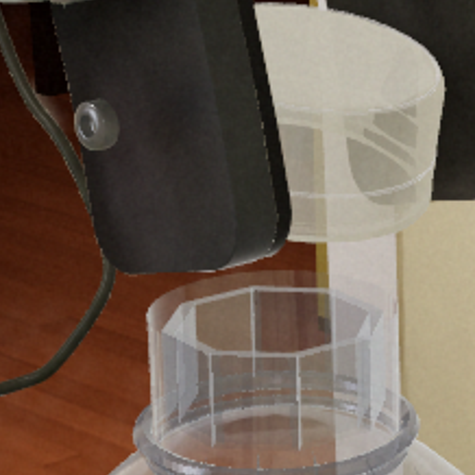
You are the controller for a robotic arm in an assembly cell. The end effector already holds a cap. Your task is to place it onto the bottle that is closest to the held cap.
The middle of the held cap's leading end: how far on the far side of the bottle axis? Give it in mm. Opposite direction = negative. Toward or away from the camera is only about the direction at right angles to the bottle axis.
5.0
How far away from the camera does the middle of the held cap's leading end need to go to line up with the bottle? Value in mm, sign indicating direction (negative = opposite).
-5.0
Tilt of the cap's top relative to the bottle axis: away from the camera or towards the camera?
towards
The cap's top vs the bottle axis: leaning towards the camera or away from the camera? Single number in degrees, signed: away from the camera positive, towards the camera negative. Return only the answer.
-10
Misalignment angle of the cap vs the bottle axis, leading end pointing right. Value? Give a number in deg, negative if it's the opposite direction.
-9
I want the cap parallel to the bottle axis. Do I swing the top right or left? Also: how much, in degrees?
9 degrees left
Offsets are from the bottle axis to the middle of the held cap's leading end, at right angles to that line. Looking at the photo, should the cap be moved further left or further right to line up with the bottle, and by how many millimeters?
Further left, 2.4 mm
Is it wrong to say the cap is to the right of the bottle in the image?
No
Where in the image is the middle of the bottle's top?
(273, 320)
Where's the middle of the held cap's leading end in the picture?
(292, 177)
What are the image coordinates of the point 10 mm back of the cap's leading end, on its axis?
(306, 85)
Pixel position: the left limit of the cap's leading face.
(153, 161)
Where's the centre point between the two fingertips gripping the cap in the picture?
(331, 228)
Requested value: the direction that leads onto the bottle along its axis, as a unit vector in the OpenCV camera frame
[0.01, 0.95, 0.30]
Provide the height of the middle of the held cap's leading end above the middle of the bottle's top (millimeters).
13.2
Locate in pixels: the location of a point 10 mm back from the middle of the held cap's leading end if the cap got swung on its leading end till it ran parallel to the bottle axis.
(289, 79)
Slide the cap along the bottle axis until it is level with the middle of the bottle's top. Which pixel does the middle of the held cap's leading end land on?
(296, 303)
